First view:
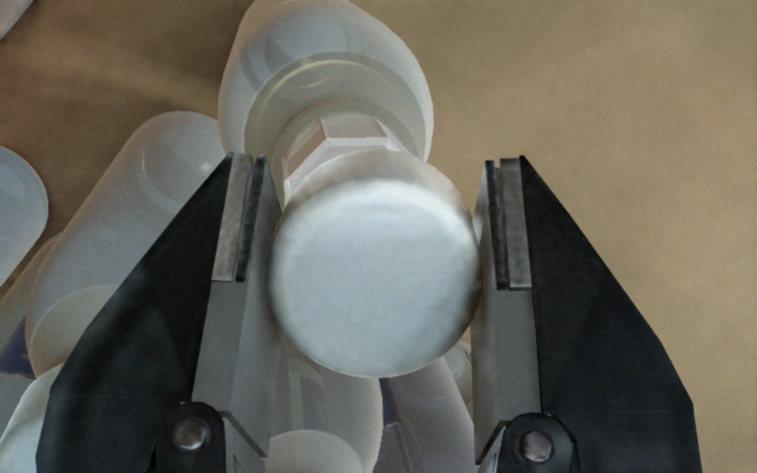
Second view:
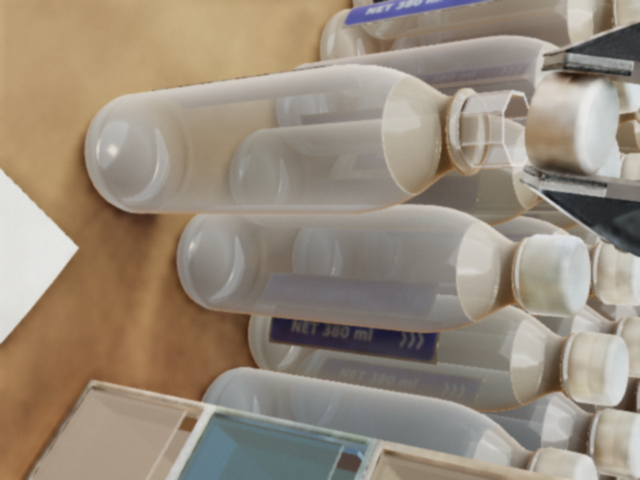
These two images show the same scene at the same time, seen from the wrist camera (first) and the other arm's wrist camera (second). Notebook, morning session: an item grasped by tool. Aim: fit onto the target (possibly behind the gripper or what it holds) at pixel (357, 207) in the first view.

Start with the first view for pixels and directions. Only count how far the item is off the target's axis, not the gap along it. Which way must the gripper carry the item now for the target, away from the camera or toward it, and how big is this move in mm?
Toward the camera, 3.6 mm.

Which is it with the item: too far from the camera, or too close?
Too far from the camera, 3.6 mm.

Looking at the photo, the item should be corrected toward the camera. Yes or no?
Yes

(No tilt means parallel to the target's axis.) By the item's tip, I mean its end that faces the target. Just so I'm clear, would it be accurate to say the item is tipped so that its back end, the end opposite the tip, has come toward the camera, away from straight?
Yes

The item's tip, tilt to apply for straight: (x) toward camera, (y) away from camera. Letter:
x

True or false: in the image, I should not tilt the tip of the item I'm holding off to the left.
False

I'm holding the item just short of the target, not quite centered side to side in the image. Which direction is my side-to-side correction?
Leftward.

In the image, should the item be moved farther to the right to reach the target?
No

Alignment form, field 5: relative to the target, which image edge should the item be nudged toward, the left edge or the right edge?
Left edge
